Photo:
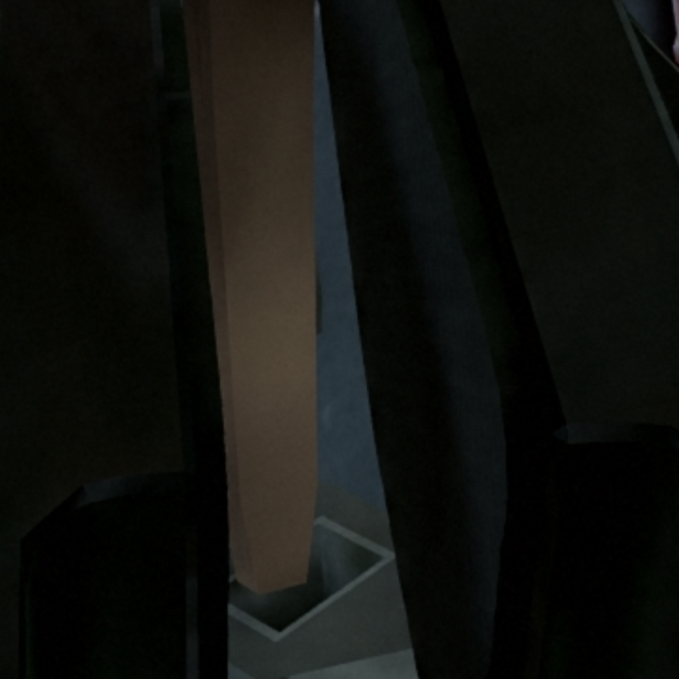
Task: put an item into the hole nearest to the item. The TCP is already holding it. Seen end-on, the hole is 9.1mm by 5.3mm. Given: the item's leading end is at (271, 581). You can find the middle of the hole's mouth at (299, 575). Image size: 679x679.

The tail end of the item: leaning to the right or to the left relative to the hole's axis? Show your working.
Leading end at (271, 581)
20 mm back along its center line: (257, 238)
If it were straight, that would be at (246, 269)
The difference has a component of 12.8 px to the right
At about 17.88 px/mm, that's 12.8 / 17.88 = 0.7 mm
Its tail end leans asin(0.7 / 20) = 2° that way, so its leading end points to the left
Answer: right
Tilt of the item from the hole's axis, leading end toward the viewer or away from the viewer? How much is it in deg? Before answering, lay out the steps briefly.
If it were straight, the item would be seen about 54° from end-on
It's seen about 68° from end-on
Its tail end leans 68 - 54 = 14° away from the viewer, so its leading end points toward the viewer
Answer: 14° toward
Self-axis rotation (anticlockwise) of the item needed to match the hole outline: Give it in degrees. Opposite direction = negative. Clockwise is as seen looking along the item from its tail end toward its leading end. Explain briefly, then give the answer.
Across its leading end, its midline runs from (244, 589) to (298, 574)
Matched to the hole, that would run from (248, 591) to (294, 572)
So it's rolled about 13° clockwise
Answer: 13
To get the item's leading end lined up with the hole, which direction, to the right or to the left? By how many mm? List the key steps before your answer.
Leading end at (271, 581), hole at (299, 575)
Gap along the axis ≈ 1.3 mm
Pushed straight in, it lands at (273, 601)
Its miss has a component of 28.7 px to the left
Scale that way ≈ 17.13 px/mm
Offset = 28.7 / 17.13 = 1.7 mm
Answer: 1.7 mm right
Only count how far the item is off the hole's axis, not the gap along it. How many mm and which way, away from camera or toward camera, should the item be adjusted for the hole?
2.2 mm away from the camera.
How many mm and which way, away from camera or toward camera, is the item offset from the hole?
2.2 mm toward the camera.
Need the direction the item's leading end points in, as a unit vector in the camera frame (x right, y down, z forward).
[0.04, 1.00, 0.04]
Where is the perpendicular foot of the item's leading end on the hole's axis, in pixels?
(298, 556)
